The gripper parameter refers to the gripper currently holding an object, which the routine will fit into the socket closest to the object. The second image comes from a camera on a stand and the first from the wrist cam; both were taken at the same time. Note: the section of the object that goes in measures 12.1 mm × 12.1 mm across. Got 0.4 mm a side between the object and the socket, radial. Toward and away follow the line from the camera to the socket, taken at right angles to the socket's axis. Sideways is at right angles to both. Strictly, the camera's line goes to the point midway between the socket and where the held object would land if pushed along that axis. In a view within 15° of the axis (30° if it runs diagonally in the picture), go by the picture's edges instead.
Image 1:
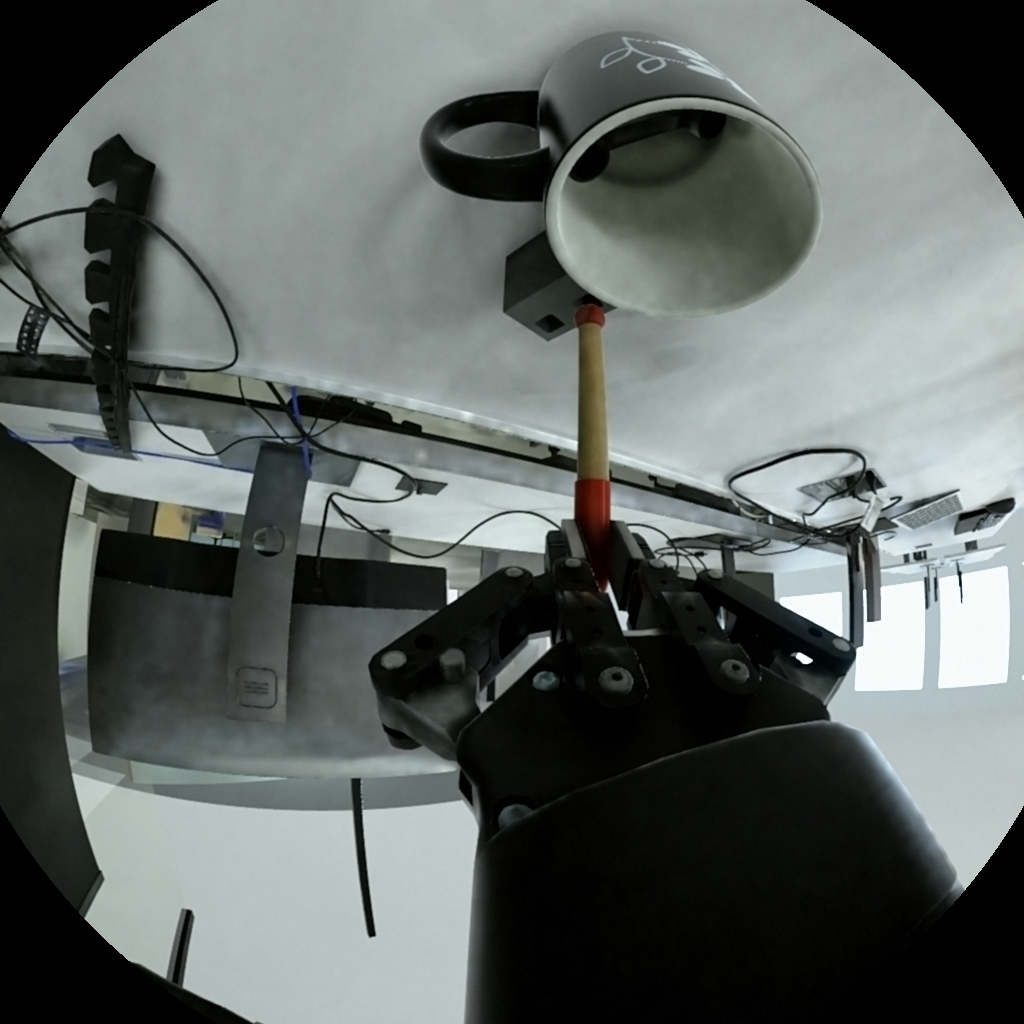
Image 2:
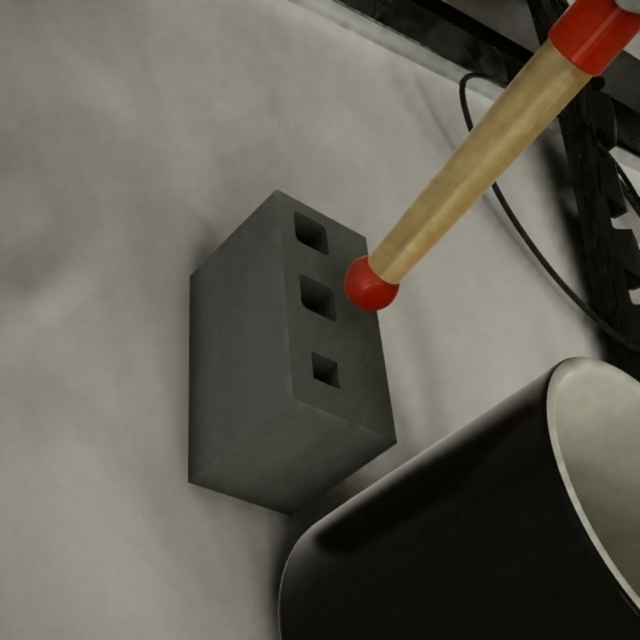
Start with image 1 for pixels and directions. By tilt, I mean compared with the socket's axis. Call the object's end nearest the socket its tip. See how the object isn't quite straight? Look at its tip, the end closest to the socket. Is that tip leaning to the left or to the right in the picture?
Right
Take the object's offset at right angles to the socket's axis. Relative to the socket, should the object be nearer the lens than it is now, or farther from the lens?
Farther
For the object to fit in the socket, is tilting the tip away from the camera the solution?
Yes
